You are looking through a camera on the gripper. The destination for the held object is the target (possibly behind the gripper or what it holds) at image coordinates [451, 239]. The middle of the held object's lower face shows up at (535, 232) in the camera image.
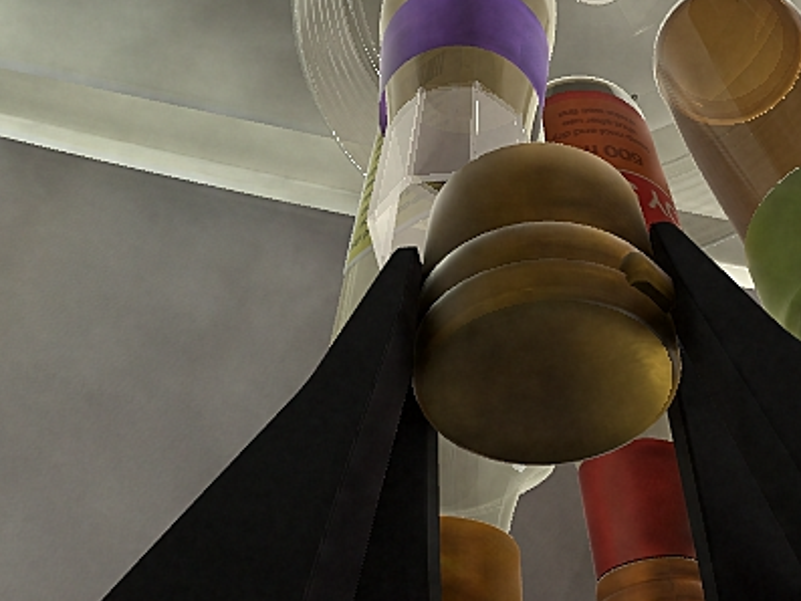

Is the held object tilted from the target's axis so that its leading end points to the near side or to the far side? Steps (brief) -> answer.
Leading end at (535, 232)
30 mm back along its center line: (547, 374)
If it were straight, that would be at (547, 381)
The difference has a component of 6.8 px to the near side
At about 4.97 px/mm, that's 6.8 / 4.97 = 1.4 mm
Its rear end leans asin(1.4 / 30) = 3° that way, so its leading end points to the far side
Answer: far side
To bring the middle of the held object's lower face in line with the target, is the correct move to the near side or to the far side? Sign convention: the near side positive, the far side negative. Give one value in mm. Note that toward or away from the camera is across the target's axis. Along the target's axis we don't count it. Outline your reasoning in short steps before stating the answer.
Leading end at (535, 232), target at (451, 239)
Gap along the axis ≈ 3.6 mm
Pushed straight on, it lands at (534, 218)
Its miss has a component of 20.7 px to the near side
Scale that way ≈ 4.77 px/mm
Offset = 20.7 / 4.77 = 4.3 mm
Answer: -4.3
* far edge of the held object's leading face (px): (532, 312)
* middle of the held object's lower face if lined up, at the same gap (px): (450, 253)
